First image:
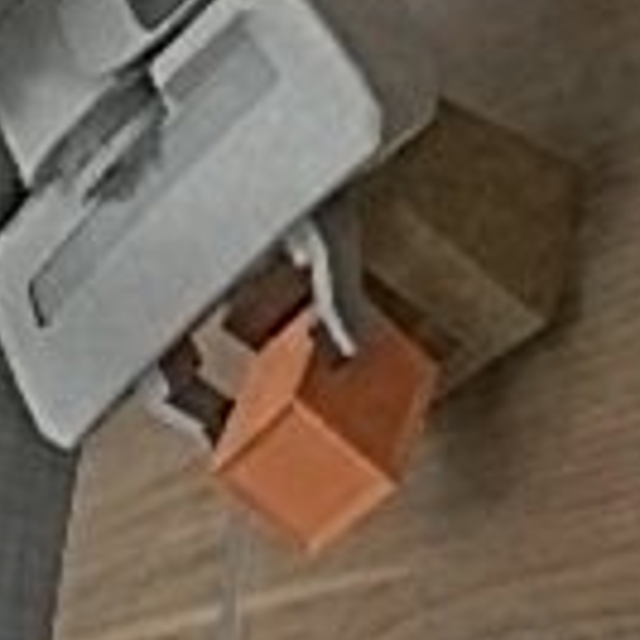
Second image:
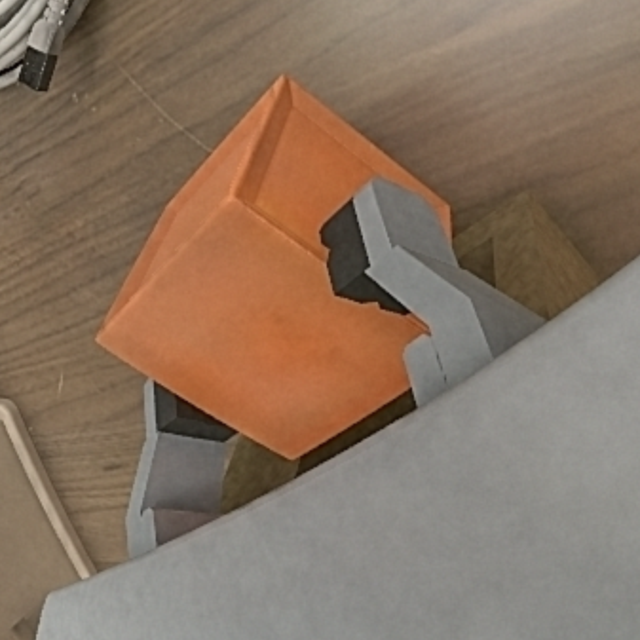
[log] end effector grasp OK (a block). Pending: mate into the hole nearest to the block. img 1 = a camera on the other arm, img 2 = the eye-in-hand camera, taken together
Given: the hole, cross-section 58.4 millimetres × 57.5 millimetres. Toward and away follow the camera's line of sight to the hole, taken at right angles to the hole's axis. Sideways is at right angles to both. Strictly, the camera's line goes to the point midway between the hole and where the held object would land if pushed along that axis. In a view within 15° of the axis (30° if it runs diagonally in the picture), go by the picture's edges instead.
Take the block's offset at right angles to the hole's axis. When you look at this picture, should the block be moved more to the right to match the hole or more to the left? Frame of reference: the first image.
right

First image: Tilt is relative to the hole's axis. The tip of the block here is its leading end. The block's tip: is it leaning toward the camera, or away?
away

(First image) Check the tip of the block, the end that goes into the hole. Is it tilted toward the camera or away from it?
Away from it
